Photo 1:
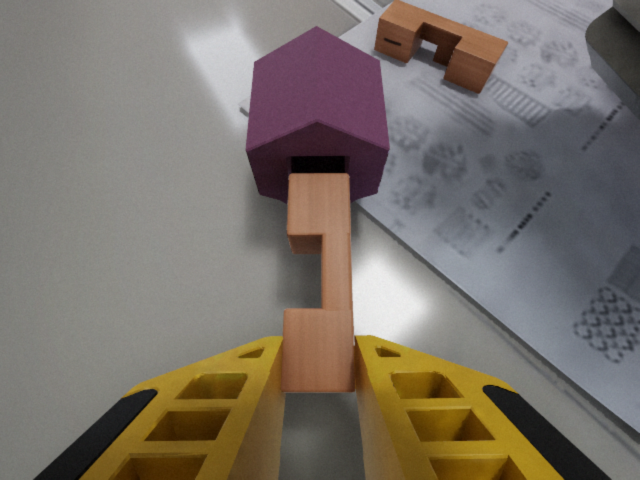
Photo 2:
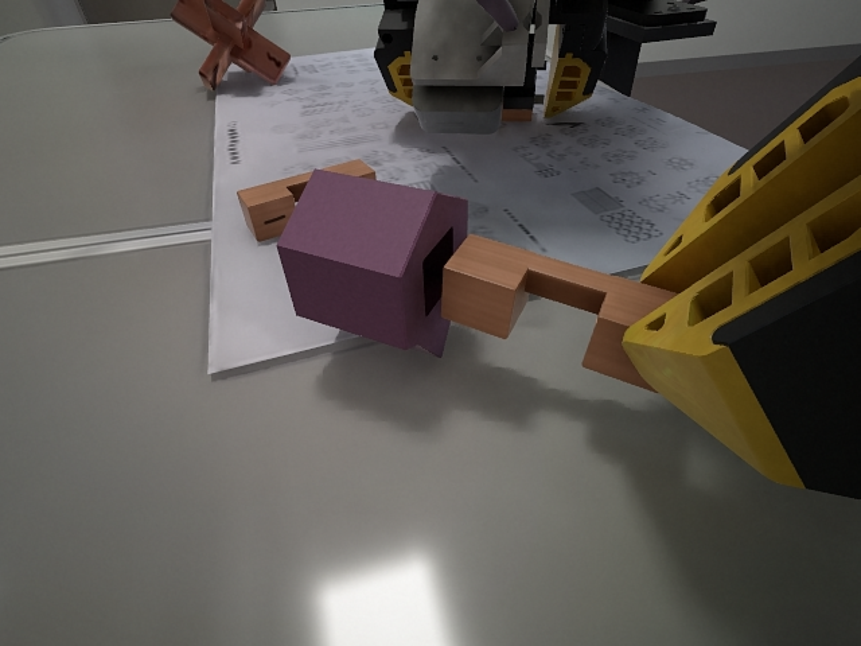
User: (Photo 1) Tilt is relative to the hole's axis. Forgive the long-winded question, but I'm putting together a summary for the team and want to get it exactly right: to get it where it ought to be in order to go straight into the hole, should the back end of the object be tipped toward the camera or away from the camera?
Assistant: Toward
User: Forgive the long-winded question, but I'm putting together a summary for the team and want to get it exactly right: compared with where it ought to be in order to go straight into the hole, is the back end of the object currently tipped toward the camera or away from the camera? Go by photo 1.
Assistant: Away
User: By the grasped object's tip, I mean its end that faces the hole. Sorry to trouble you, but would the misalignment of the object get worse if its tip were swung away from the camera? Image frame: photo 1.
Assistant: No
